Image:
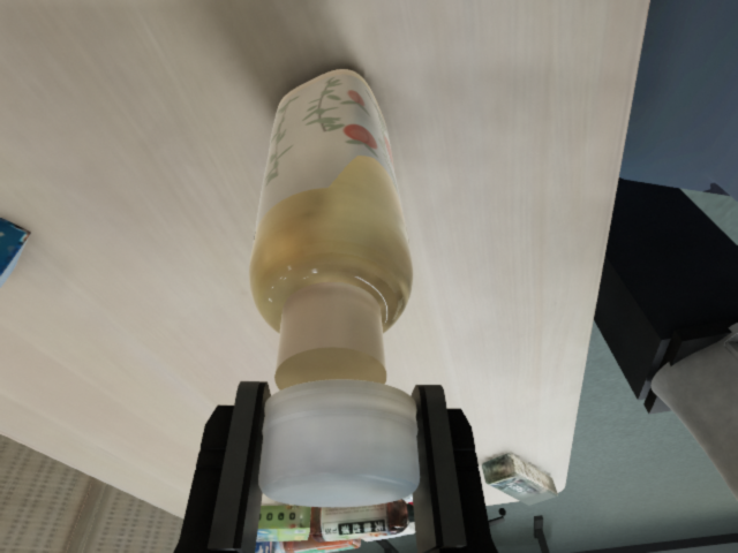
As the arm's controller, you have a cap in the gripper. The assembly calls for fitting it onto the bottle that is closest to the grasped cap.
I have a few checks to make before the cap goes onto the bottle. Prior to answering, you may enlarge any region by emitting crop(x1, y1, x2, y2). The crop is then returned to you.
crop(190, 243, 500, 553)
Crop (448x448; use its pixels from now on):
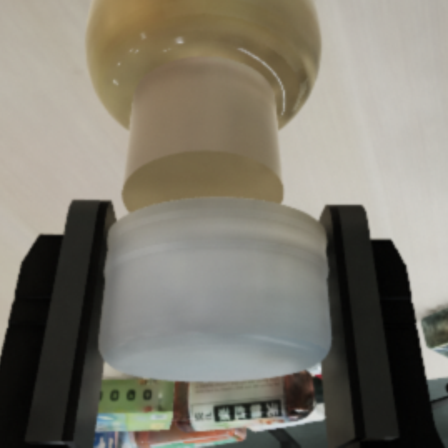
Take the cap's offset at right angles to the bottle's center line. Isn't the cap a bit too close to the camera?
Yes
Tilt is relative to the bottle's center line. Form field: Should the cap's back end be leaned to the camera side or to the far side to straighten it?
The back end should be leaned 8° to the camera side.
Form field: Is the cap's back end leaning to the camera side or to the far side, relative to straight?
The back end leans 8° to the far side.
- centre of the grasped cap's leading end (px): [217, 240]
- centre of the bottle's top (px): [203, 197]
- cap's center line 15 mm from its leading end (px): [216, 325]
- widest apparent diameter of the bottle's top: 163 px
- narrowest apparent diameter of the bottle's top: 86 px
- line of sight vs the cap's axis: 70°
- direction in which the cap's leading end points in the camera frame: [-0.03, -0.80, 0.60]
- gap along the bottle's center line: 15.3 mm
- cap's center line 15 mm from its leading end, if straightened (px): [218, 321]
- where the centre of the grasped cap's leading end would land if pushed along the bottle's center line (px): [217, 171]
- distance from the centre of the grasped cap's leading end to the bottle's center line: 10.4 mm
